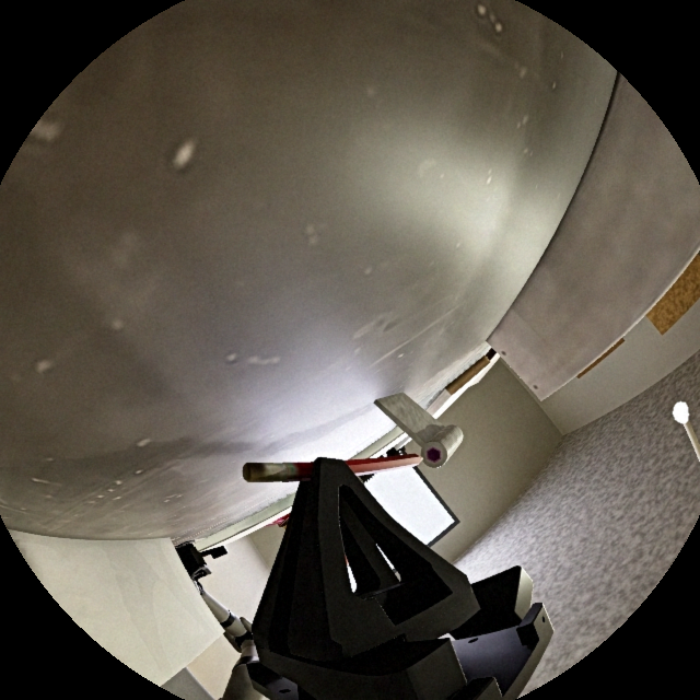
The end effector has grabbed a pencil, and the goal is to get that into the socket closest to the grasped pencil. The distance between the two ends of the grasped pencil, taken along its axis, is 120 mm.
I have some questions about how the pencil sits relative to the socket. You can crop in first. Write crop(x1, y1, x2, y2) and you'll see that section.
crop(370, 390, 480, 500)
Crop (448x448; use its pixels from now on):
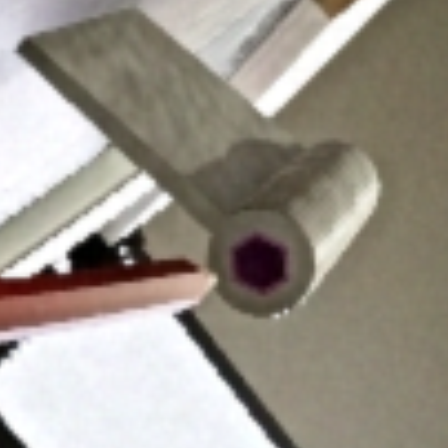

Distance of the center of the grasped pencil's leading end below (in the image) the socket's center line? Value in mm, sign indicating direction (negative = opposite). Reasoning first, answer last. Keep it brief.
Leading end at (216, 277), socket at (259, 263)
Gap along the axis ≈ 19.8 mm
Pushed straight in, it lands at (255, 241)
Its miss has a component of 21.8 px toward the top of the picture
Scale that way ≈ 5.17 px/mm
Offset = 21.8 / 5.17 = 4.2 mm
=> -4.2

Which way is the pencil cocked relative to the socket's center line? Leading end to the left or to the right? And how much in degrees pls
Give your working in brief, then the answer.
Leading end at (216, 277)
30 mm back along its center line: (108, 295)
If it were straight, that would be at (139, 347)
The difference has a component of 37.7 px to the left
At about 6.48 px/mm, that's 37.7 / 6.48 = 5.8 mm
Its back end leans asin(5.8 / 30) = 11° that way, so its leading end points to the right
=> 11° right

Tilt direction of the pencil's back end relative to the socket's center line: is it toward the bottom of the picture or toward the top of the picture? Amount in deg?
12° up
